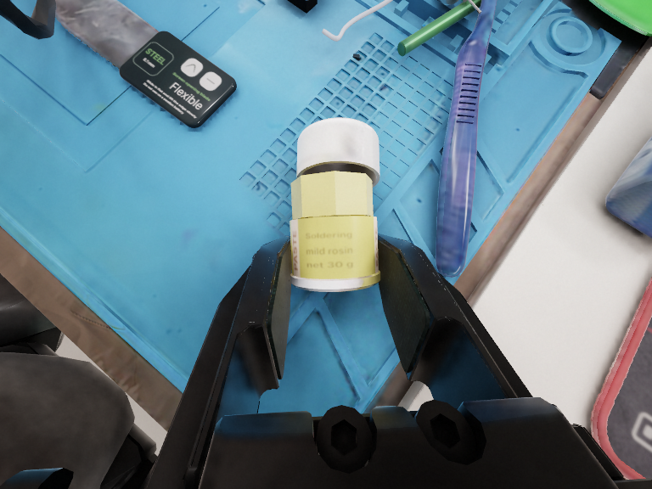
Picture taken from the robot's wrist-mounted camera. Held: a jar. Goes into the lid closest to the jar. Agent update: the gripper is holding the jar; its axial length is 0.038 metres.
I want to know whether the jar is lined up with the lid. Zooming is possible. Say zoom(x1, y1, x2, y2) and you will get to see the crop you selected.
zoom(200, 70, 440, 310)
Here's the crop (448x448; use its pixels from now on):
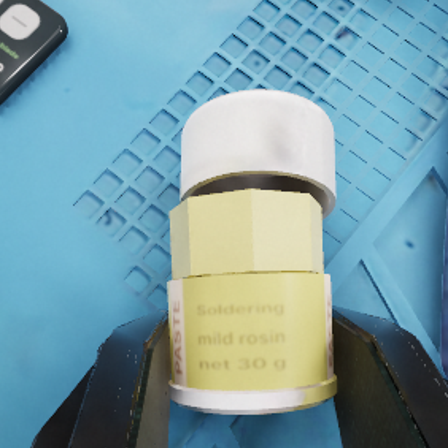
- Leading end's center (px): [245, 209]
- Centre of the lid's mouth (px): [257, 208]
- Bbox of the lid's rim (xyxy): [186, 173, 329, 233]
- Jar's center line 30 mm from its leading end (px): [251, 356]
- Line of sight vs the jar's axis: 78 degrees
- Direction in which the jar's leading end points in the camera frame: [-0.04, -1.00, -0.04]
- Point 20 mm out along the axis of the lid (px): [257, 294]
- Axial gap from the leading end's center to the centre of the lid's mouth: 4.4 mm
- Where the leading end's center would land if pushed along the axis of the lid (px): [245, 188]
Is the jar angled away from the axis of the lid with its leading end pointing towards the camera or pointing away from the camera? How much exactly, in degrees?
Towards, 11 degrees
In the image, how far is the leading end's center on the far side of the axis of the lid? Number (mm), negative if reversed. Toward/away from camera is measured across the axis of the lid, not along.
-9.8
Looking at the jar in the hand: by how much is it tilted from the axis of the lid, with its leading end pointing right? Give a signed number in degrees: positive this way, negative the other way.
-2
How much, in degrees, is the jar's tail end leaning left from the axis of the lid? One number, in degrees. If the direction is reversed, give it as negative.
-2
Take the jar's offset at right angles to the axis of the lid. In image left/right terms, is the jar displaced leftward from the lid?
Yes
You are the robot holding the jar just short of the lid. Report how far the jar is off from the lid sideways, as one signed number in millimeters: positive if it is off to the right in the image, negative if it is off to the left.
-2.5 mm
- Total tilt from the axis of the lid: 11 degrees
